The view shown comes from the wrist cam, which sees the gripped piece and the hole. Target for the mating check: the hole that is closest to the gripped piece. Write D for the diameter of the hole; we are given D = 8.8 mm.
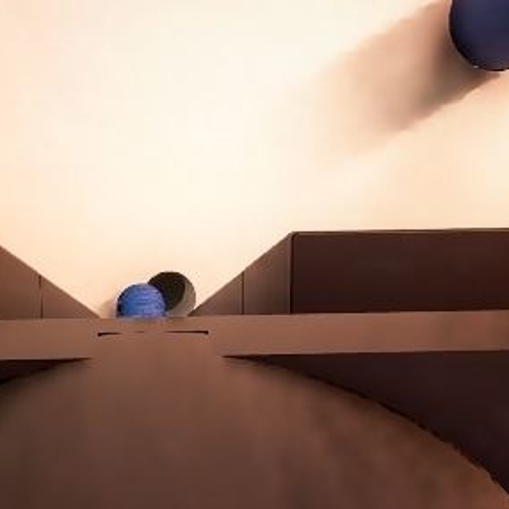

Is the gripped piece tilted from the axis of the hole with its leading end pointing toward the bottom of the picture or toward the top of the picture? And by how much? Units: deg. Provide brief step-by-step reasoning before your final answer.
Leading end at [140, 306]
10 mm back along its center line: [142, 328]
If it were straight, that would be at [146, 315]
The difference has a component of 12.7 px toward the bottom of the picture
At about 6.24 px/mm, that's 12.7 / 6.24 = 2.0 mm
Its tail end leans asin(2.0 / 10) = 12° that way, so its leading end points toward the top of the picture
Answer: Up, 12 deg
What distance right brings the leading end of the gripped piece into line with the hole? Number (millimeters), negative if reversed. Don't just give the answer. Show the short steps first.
Leading end at [140, 306], hole at [168, 298]
Gap along the axis ≈ 1.8 mm
Pushed straight in, it lands at [139, 304]
Its miss has a component of 29.2 px left
Scale that way ≈ 5.91 px/mm
Offset = 29.2 / 5.91 = 4.9 mm
Answer: +4.9
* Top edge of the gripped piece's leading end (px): [140, 283]
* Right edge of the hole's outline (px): [195, 297]
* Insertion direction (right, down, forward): [-0.13, -0.13, 0.98]
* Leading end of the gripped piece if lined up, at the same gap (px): [170, 299]
